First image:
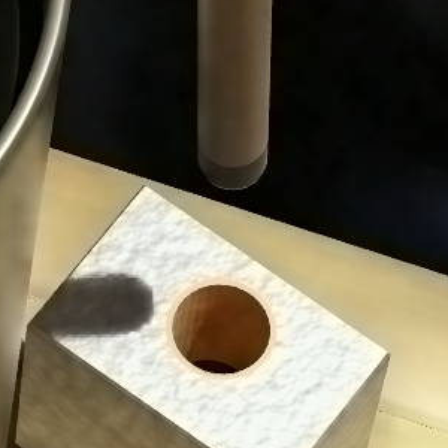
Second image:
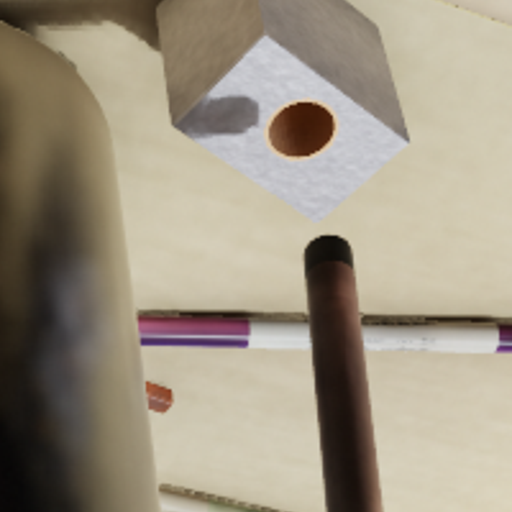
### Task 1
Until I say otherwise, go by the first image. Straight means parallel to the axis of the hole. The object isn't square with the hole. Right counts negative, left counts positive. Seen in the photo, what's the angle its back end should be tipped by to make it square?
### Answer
-4°

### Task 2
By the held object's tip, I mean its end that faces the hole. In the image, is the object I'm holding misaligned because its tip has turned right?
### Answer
Yes

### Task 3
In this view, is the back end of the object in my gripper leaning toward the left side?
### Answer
Yes

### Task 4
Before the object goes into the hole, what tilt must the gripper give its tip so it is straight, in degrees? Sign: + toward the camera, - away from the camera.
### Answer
+2°

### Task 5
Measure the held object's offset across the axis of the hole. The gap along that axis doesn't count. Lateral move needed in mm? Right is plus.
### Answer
2.0 mm

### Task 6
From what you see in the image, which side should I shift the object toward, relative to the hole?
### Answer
The right

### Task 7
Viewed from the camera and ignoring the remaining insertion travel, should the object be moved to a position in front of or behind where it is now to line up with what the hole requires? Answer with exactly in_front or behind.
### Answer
in_front

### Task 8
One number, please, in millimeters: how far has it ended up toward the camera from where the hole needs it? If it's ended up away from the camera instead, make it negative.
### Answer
-3.9 mm
